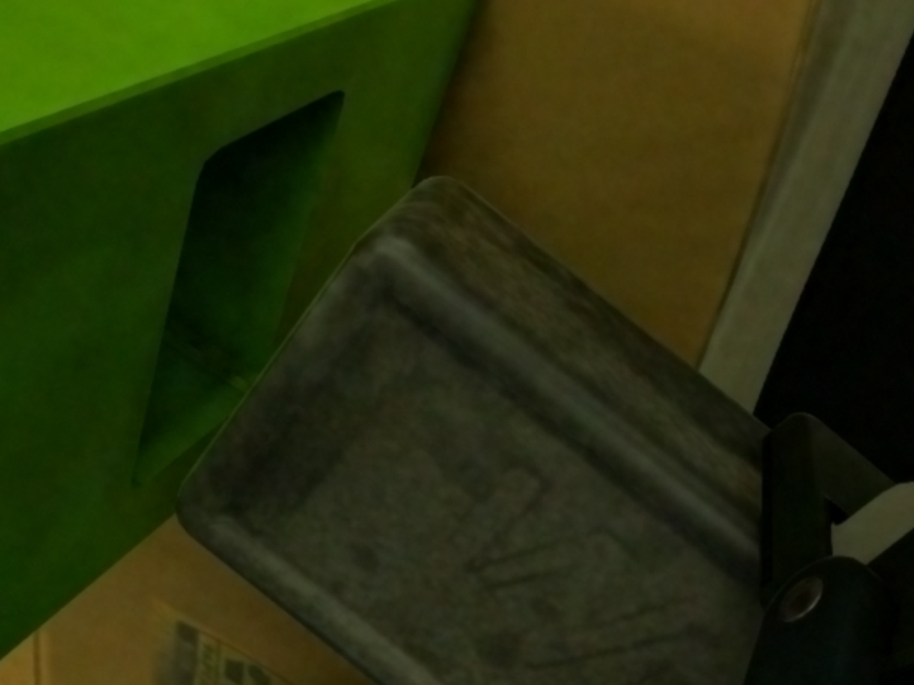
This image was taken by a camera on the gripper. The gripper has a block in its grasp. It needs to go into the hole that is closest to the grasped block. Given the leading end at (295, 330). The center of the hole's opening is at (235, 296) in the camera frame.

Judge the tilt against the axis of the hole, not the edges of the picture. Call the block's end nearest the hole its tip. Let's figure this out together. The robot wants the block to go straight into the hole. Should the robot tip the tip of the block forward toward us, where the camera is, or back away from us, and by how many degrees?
Back away from us, 16 degrees.

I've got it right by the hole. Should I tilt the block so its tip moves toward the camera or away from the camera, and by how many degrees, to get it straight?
Tip away from the camera, 16°

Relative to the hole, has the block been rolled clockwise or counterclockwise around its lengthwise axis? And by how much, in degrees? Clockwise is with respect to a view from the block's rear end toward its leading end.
11 deg clockwise

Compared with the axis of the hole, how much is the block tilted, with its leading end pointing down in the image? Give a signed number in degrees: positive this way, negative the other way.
-6

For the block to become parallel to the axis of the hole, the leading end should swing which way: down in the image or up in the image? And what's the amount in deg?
6 deg down

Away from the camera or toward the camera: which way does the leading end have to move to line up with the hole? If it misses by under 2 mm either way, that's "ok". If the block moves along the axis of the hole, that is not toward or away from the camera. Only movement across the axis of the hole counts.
Away
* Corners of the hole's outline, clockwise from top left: (202, 152), (348, 85), (258, 394), (127, 496)
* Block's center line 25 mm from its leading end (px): (447, 452)
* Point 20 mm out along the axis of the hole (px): (357, 373)
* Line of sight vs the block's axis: 87 deg
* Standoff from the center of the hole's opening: 11.0 mm
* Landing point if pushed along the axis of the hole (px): (228, 288)
